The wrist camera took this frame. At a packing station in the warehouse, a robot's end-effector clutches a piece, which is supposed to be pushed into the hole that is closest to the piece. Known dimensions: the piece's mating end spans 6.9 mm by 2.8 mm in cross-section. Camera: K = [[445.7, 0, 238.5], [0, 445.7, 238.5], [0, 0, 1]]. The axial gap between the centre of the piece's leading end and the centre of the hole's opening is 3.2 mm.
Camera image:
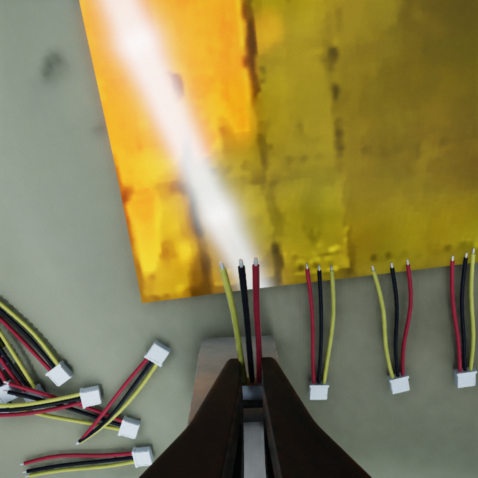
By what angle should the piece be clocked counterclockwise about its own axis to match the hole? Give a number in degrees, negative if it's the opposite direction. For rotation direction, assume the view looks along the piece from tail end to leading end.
3.5

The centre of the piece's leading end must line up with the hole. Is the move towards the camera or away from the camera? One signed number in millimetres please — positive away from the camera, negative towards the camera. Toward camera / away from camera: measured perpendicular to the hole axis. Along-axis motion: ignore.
1.9

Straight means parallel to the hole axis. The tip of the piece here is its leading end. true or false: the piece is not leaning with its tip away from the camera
false

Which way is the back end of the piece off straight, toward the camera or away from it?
Toward the camera, by 21.7°.

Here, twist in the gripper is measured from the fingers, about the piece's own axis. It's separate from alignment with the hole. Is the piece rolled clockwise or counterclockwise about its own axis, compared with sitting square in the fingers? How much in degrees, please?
Clockwise, 2.3°

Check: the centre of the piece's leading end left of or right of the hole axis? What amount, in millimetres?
Left, 0.1 mm
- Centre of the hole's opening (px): (253, 402)
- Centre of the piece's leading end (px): (252, 396)
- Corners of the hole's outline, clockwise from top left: (236, 397), (269, 396), (270, 407), (236, 408)
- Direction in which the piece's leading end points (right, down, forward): [0.04, 0.80, 0.59]
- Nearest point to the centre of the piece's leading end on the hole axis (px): (252, 391)
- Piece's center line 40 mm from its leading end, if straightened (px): (247, 247)
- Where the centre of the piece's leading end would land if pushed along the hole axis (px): (253, 406)
